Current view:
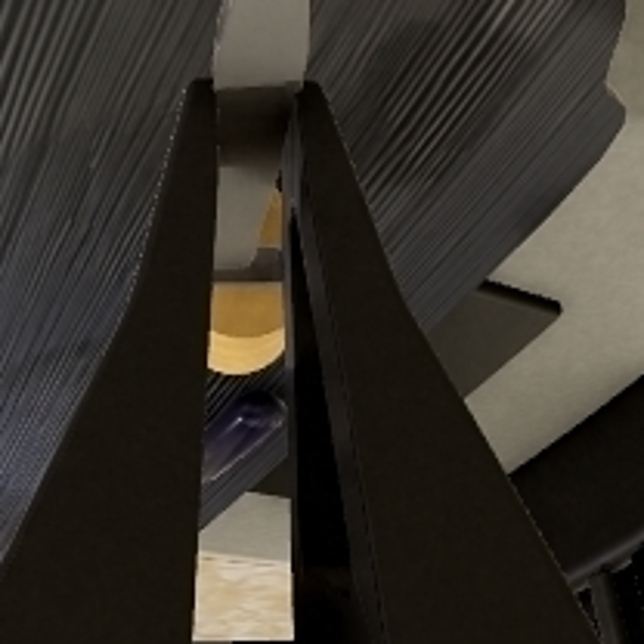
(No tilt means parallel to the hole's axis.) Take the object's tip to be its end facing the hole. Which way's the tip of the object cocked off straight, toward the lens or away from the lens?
Toward

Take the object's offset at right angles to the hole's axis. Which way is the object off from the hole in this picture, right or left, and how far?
Left, 2.8 mm

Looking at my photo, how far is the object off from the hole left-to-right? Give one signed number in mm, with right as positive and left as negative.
-2.8 mm
